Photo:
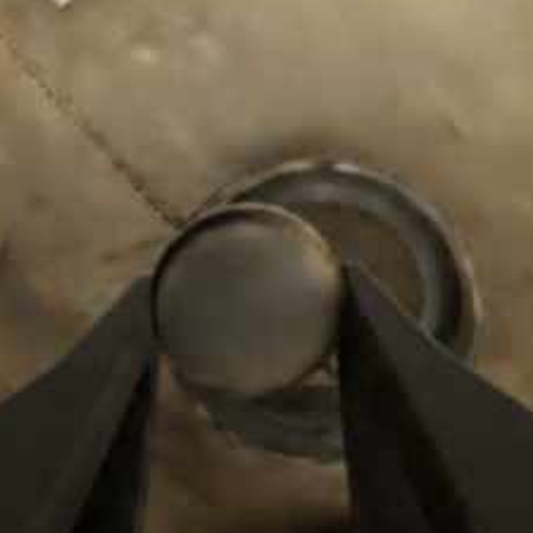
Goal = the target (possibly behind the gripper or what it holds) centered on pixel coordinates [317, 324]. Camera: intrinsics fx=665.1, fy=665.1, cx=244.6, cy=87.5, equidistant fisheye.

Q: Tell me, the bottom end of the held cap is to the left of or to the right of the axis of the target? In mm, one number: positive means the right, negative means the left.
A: -13.7
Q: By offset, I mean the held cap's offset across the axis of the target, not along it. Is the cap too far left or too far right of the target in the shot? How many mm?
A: Left, 13.7 mm
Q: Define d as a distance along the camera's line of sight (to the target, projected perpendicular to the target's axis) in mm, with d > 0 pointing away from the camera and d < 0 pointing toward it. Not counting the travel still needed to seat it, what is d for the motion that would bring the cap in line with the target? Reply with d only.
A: 4.6
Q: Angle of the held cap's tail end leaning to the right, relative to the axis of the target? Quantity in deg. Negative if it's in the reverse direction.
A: 9
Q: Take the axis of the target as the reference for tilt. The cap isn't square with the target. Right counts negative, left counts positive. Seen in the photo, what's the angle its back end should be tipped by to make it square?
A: 9°
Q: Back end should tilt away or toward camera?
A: away
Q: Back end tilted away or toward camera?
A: toward
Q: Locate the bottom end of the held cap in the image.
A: [248, 292]
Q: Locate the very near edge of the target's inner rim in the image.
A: [373, 177]
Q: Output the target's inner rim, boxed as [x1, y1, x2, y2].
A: [165, 169, 473, 457]
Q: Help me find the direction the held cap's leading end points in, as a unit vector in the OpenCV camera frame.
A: [0.01, 0.04, 1.00]
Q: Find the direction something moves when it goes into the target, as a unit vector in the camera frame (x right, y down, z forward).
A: [0.17, 0.02, 0.98]
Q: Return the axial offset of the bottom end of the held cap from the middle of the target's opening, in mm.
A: 10.1 mm
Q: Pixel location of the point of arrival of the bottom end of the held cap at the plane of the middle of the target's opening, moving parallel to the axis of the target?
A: [257, 277]
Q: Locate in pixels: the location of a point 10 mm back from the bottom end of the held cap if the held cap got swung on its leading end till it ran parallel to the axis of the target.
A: [237, 310]
